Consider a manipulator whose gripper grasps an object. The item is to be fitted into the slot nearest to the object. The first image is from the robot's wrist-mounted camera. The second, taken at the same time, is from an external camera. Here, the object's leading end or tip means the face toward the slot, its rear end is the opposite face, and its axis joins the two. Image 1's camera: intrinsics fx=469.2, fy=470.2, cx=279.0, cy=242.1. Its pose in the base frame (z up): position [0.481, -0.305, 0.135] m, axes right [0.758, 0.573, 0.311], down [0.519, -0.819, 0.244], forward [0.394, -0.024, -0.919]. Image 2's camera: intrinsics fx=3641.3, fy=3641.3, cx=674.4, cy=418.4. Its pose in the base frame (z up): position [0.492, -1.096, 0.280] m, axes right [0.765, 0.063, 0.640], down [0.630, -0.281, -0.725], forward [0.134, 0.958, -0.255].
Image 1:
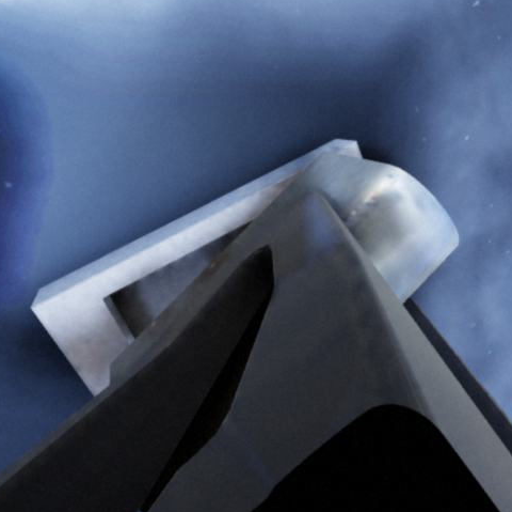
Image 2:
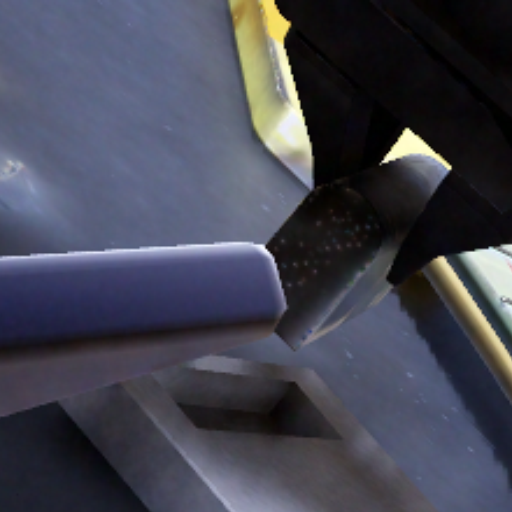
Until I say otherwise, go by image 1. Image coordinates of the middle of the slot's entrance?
(230, 273)
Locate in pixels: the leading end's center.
(247, 285)
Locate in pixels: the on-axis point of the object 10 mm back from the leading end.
(259, 303)
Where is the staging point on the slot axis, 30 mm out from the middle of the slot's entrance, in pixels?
(259, 315)
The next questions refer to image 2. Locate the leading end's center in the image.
(306, 300)
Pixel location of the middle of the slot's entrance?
(247, 404)
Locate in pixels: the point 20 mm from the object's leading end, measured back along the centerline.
(362, 234)
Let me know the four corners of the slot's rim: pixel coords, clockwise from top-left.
(138, 361), (294, 381), (350, 444), (196, 428)
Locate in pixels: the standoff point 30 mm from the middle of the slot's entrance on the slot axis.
(330, 305)
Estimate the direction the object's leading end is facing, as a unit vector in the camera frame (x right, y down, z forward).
[-0.64, 0.72, 0.27]
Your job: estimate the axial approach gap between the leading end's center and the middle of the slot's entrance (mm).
26
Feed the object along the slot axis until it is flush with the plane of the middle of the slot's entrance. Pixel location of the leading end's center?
(233, 386)
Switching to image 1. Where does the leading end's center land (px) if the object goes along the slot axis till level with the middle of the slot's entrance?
(223, 253)
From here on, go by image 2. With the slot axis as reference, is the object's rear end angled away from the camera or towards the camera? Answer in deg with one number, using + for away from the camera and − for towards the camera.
-0.8
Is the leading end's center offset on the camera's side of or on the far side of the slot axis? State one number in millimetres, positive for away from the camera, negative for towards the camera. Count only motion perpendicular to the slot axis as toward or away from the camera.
3
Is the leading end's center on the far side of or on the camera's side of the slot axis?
Far side
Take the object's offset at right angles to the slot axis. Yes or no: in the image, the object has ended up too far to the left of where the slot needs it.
Yes
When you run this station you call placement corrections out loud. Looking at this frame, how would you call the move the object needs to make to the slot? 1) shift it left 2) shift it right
2
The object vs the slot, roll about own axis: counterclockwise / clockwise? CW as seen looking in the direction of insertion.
Counterclockwise
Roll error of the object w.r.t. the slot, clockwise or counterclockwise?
Counterclockwise
